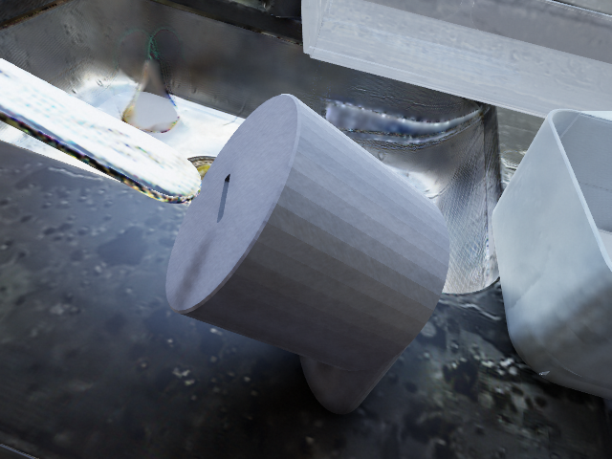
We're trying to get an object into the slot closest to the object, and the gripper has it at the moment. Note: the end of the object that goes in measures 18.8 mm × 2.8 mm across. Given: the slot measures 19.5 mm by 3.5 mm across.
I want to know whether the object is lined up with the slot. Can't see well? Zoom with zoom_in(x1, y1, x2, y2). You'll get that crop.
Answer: zoom_in(0, 40, 350, 390)
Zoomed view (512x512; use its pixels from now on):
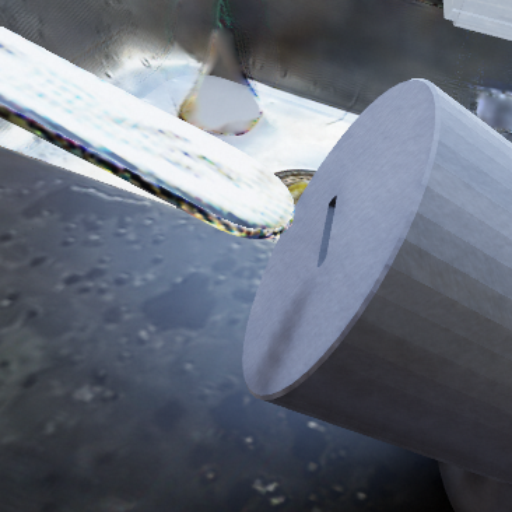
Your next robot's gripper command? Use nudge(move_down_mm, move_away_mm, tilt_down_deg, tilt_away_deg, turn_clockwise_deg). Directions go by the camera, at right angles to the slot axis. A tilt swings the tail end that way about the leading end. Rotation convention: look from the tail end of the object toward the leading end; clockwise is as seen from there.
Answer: nudge(-1.7, 4.6, 0, -5, -1)
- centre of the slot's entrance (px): [327, 229]
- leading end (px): [293, 221]
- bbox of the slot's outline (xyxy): [316, 195, 336, 267]
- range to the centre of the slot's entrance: 11.6 cm
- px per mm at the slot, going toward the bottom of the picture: 5.0
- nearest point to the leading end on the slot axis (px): [292, 210]
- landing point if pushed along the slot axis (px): [329, 240]
